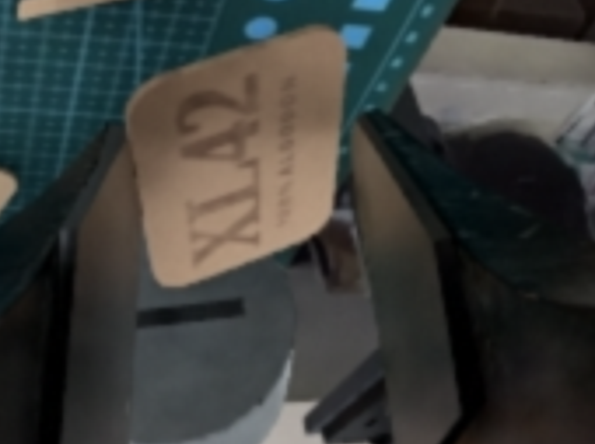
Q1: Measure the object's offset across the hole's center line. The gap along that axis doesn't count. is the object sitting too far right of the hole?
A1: yes

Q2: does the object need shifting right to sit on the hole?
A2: no

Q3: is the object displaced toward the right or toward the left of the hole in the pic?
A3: toward the right

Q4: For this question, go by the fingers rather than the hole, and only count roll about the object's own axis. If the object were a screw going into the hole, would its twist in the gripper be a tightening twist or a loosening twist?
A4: It would be a loosening twist of 22 degrees.

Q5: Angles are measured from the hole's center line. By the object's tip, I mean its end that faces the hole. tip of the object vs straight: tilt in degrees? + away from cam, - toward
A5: -7°

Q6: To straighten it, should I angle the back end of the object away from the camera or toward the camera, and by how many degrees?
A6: Toward the camera, 7 degrees

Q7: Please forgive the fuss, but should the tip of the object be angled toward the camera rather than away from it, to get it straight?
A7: No

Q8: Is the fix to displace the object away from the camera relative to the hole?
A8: Yes

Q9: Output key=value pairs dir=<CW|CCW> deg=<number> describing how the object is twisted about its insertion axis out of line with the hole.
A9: dir=CCW deg=16
